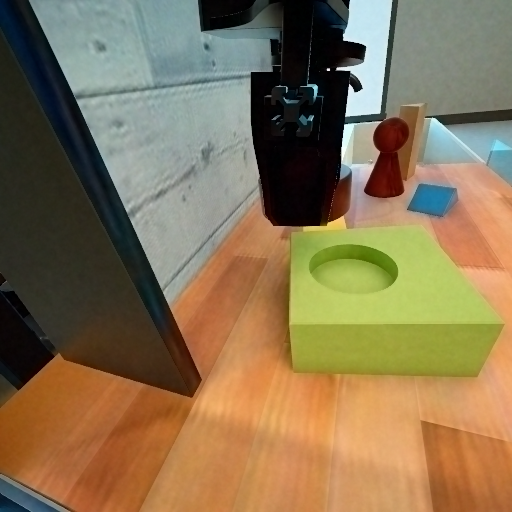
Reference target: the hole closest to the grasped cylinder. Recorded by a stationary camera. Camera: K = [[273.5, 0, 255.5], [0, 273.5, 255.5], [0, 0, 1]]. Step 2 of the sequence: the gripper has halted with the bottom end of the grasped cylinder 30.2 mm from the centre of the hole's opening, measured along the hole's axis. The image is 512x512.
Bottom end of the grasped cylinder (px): (304, 207)
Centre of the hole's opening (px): (351, 266)
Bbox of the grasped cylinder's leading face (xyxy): [262, 191, 350, 227]
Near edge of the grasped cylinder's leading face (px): (300, 228)
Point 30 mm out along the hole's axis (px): (355, 210)
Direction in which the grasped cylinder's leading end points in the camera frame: [0.14, 0.83, 0.54]
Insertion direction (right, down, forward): [0.13, 0.83, 0.54]
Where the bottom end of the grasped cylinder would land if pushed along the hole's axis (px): (306, 260)
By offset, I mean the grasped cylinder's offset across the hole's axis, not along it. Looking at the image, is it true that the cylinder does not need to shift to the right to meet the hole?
No
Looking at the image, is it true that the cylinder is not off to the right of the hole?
Yes
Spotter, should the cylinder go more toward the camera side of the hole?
Yes
